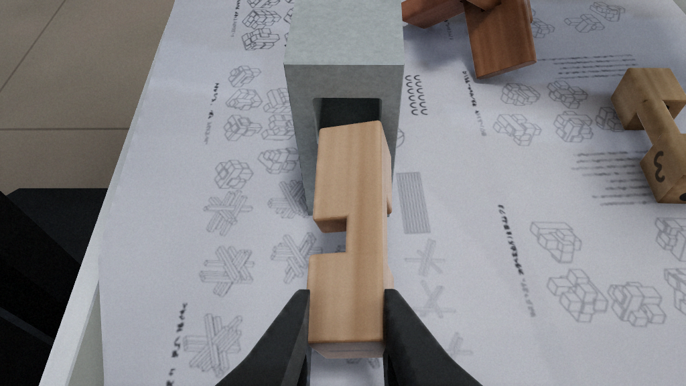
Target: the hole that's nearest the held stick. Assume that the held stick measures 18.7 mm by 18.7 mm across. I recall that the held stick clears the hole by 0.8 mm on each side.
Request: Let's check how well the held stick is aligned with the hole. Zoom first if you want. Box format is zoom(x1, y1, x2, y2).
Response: zoom(150, 0, 500, 350)
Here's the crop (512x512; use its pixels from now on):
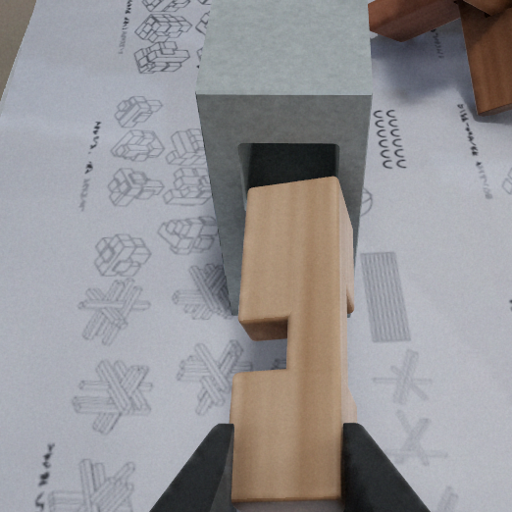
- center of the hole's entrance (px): [289, 180]
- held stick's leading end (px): [302, 207]
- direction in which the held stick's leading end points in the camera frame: [0.04, -0.85, 0.52]
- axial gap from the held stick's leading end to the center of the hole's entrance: 4 mm
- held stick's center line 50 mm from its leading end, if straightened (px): [294, 431]
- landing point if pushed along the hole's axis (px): [302, 194]

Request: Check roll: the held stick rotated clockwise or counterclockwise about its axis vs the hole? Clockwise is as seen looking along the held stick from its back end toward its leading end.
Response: counterclockwise

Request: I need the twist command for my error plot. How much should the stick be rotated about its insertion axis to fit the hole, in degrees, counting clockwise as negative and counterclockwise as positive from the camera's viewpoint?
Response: -13°

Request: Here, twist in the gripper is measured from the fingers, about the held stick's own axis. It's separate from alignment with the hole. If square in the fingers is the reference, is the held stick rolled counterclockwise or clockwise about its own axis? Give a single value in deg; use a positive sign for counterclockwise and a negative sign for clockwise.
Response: 14

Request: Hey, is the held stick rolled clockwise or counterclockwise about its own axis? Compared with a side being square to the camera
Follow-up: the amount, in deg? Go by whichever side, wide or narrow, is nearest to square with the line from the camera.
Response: counterclockwise, 14°

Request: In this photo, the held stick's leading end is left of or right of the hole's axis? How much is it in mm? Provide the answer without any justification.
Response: right, 3 mm

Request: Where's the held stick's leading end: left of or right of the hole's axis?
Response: right

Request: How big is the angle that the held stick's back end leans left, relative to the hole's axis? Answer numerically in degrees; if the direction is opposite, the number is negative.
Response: 0

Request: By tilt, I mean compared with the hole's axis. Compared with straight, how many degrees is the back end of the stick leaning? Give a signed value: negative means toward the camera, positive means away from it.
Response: +5°

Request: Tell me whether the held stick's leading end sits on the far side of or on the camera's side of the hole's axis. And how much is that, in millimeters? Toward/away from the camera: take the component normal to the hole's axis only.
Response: far side, 4 mm

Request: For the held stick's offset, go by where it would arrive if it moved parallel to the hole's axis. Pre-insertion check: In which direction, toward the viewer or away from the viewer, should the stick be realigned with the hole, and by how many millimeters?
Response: Toward the viewer, 4 mm
